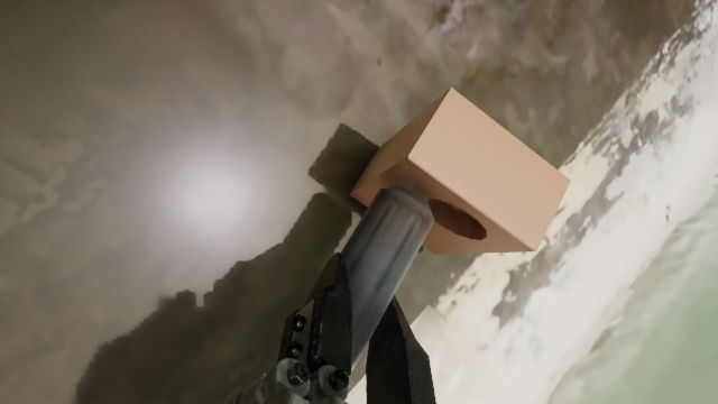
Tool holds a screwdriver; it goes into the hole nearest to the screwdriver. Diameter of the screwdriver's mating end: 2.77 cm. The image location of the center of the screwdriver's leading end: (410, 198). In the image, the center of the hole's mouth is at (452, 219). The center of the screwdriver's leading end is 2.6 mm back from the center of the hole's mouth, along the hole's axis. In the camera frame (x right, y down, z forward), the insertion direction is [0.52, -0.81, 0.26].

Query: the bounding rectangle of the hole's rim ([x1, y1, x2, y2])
[420, 198, 486, 240]

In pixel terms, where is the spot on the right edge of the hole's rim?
(485, 238)

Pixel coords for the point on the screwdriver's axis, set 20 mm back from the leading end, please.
(387, 237)

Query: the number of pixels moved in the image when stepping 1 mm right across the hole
2.3

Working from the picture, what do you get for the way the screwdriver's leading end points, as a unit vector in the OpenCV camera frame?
[0.52, -0.81, 0.26]

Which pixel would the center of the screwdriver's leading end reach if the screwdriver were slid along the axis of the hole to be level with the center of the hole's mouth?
(413, 193)
